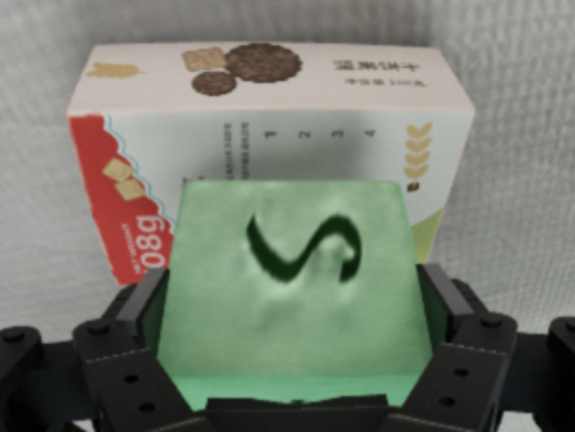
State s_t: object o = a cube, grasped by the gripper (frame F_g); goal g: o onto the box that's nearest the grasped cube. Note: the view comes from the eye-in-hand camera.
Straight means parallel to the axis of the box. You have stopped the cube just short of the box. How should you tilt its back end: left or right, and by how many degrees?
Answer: Right, 5°
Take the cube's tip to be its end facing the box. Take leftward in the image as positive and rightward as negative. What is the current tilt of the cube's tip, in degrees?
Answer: -5°
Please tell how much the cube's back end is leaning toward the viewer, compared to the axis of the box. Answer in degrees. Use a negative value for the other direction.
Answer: 1
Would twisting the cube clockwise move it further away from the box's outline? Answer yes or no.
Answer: No
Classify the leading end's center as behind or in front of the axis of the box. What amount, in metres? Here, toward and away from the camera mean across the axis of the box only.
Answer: 0.005 m in front
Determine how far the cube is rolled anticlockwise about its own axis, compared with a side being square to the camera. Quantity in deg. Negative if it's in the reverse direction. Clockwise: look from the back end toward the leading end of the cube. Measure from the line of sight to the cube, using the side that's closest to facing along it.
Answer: -1
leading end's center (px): (293,246)
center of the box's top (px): (274,210)
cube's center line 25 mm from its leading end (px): (294,303)
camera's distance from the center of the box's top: 21.8 cm
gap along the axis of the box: 0.024 m
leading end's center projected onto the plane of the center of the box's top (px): (288,200)
